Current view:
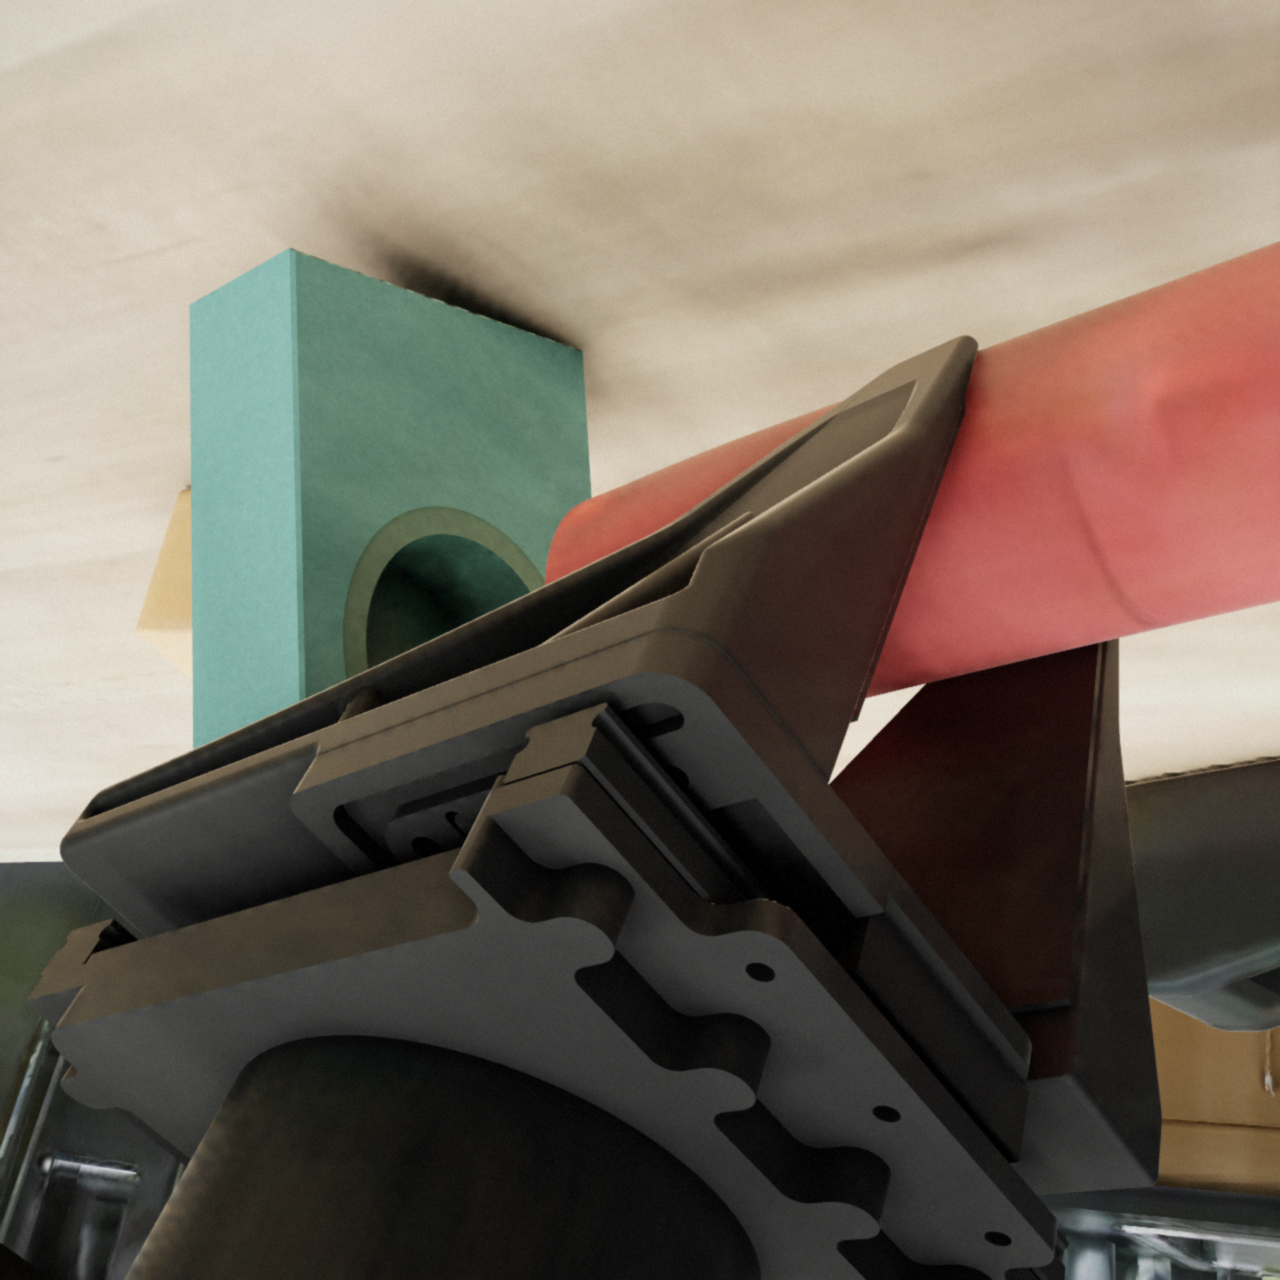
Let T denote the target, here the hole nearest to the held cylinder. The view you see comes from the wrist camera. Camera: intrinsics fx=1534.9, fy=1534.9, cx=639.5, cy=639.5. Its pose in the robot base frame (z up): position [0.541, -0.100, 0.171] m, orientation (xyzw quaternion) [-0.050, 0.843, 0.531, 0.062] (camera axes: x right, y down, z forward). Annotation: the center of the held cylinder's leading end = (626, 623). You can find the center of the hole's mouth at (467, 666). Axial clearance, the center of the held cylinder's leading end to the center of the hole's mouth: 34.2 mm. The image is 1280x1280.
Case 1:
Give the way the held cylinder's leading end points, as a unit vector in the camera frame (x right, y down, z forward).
[-0.77, 0.22, 0.60]

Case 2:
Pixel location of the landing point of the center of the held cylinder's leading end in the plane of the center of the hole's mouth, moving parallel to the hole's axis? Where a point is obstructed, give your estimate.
(473, 661)

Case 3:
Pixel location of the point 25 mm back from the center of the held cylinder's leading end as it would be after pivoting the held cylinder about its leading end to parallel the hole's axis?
(757, 590)

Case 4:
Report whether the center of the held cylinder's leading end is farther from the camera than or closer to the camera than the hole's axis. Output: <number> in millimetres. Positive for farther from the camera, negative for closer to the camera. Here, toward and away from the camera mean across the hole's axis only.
+1.7

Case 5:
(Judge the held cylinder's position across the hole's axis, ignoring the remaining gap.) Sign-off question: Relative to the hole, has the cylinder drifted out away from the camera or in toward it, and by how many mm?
Out away from the camera, 1.7 mm

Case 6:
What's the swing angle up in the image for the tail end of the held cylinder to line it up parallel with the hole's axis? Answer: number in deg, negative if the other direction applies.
-2

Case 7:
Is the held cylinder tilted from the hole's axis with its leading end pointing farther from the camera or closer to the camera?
Closer

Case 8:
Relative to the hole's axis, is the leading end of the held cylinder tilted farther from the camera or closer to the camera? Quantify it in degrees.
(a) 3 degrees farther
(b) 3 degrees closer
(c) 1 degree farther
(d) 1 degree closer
b

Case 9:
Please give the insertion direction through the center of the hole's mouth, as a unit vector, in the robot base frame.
[0.74, 0.67, 0.00]

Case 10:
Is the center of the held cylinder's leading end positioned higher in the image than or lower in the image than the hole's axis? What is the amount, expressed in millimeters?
0.5 mm higher

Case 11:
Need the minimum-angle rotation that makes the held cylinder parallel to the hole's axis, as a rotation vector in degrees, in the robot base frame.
[-2, 3, 1]
